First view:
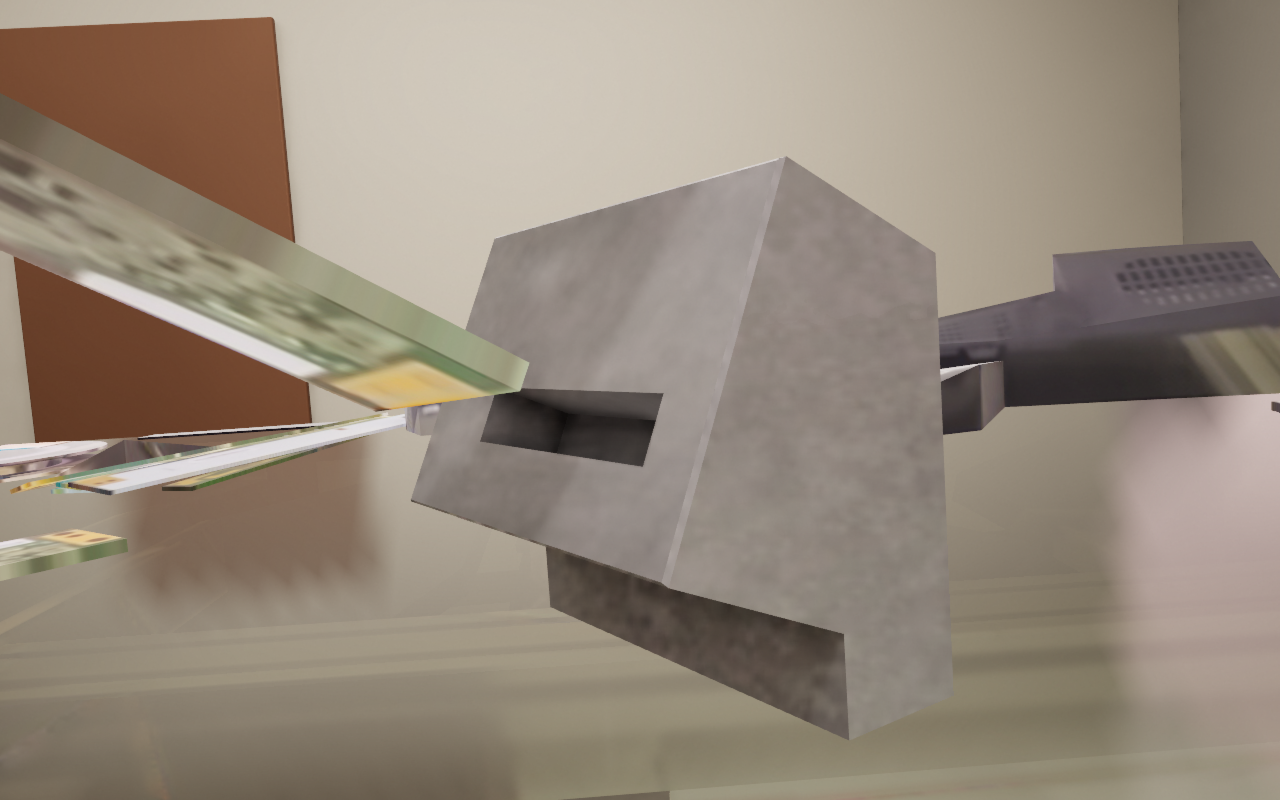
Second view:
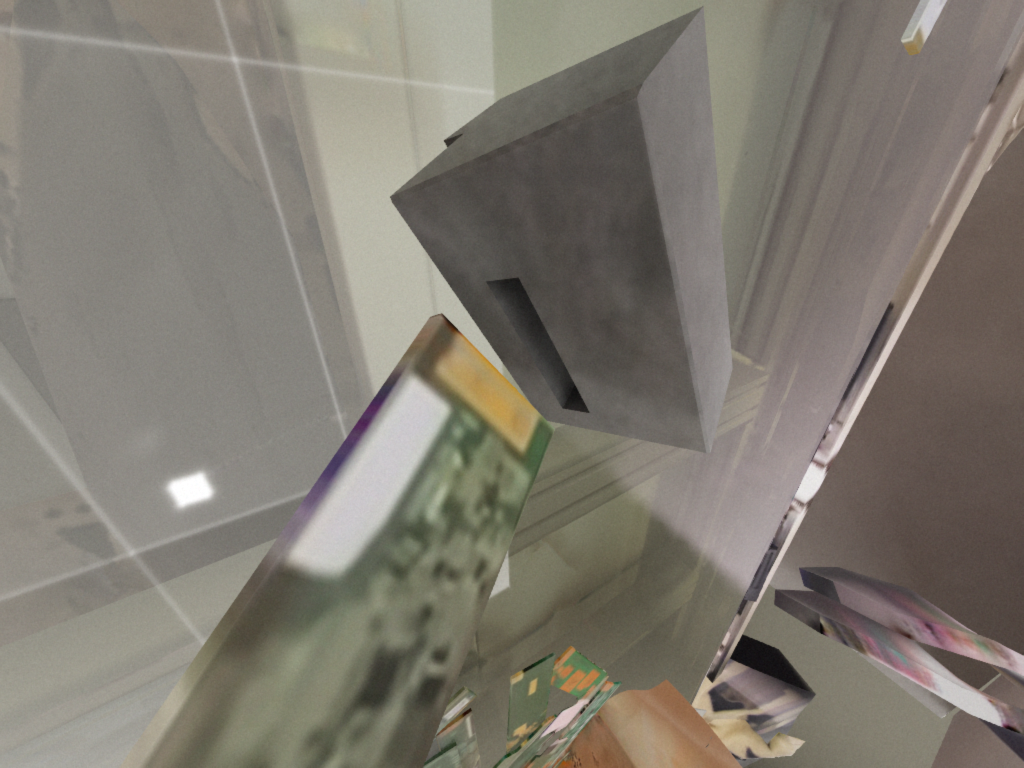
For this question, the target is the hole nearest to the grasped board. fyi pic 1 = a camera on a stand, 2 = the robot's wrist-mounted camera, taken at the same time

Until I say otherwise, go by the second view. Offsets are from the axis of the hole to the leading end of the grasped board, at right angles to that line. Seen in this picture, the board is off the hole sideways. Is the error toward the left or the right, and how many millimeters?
Toward the left, 5.8 mm
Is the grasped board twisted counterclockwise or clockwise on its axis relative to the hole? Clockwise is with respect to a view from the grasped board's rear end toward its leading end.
counterclockwise
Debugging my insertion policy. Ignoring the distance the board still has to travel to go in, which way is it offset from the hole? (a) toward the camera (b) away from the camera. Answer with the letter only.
a
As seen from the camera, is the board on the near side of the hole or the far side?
near
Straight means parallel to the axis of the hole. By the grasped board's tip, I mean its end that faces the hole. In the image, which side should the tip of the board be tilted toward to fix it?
Right
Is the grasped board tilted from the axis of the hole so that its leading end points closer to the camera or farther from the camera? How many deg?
2° farther
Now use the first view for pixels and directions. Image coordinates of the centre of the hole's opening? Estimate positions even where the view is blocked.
[558, 420]
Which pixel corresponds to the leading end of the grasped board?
[446, 391]
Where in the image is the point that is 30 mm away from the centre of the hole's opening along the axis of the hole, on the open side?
[355, 348]
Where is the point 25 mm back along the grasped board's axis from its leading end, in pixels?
[274, 311]
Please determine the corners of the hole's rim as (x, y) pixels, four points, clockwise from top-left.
[496, 387], [663, 393], [642, 466], [479, 441]
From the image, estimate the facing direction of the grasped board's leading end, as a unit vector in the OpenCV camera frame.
[0.73, 0.39, 0.55]
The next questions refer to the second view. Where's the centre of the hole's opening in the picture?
[544, 356]
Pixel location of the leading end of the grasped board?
[502, 379]
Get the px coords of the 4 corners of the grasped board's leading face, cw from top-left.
[432, 313], [444, 309], [555, 429], [543, 428]
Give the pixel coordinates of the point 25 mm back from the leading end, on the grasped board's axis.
[448, 484]
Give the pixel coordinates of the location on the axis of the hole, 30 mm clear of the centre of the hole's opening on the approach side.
[484, 458]
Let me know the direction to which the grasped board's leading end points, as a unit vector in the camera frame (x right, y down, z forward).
[0.38, -0.80, 0.47]
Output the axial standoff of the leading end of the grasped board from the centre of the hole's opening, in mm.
14.1
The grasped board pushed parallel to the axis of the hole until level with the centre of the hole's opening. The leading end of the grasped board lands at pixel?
[530, 333]
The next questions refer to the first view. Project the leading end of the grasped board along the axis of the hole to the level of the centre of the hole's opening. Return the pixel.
[532, 421]
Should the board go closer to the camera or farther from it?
Closer
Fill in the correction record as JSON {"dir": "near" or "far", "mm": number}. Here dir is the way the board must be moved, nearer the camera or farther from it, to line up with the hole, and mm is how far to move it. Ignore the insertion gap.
{"dir": "near", "mm": 7.5}
